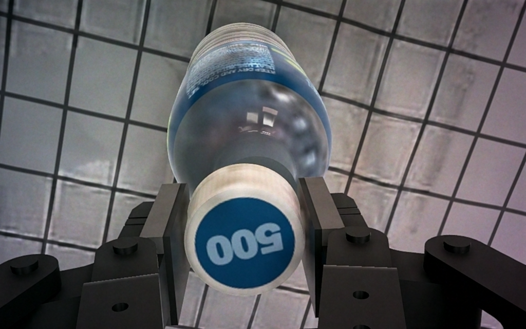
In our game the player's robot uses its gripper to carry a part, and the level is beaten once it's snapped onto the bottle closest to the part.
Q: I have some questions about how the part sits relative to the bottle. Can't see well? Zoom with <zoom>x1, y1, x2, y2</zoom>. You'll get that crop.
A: <zoom>150, 120, 320, 290</zoom>
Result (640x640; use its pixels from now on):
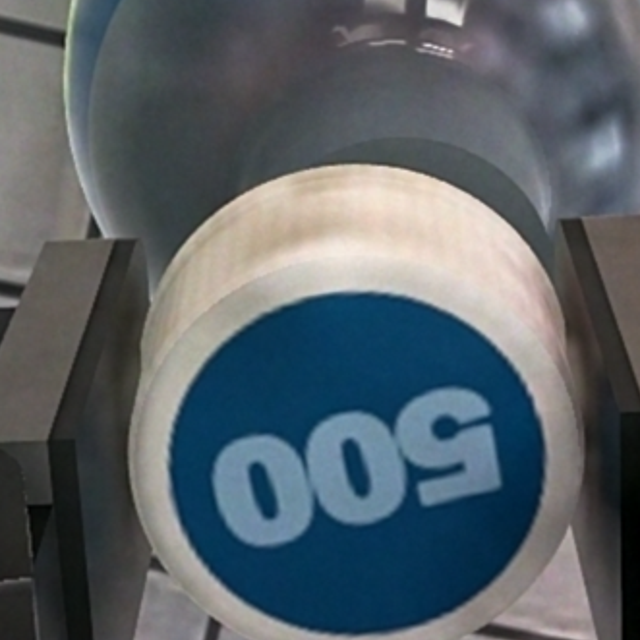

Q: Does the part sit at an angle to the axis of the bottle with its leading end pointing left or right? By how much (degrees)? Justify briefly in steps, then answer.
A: Leading end at [355, 367]
10 mm back along its center line: [356, 423]
If it were straight, that would be at [359, 428]
The difference has a component of 2.0 px left
At about 14.55 px/mm, that's 2.0 / 14.55 = 0.1 mm
Its back end leans asin(0.1 / 10) = 1° that way, so its leading end points right
Answer: 1 degree right

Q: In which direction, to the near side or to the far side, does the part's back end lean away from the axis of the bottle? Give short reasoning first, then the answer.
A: Leading end at [355, 367]
10 mm back along its center line: [356, 423]
If it were straight, that would be at [359, 428]
The difference has a component of 5.1 px to the near side
At about 13.1 px/mm, that's 5.1 / 13.1 = 0.4 mm
Its back end leans asin(0.4 / 10) = 2° that way, so its leading end points to the far side
Answer: Near side

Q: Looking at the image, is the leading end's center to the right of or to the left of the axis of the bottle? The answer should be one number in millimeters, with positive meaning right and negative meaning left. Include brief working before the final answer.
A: Leading end at [355, 367], bottle at [399, 285]
Gap along the axis ≈ 14.9 mm
Pushed straight on, it lands at [350, 288]
Its miss has a component of 49.3 px left
Scale that way ≈ 12.55 px/mm
Offset = 49.3 / 12.55 = 3.9 mm
Answer: -3.9
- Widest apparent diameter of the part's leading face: 427 px
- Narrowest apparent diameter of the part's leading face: 393 px
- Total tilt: 2 degrees
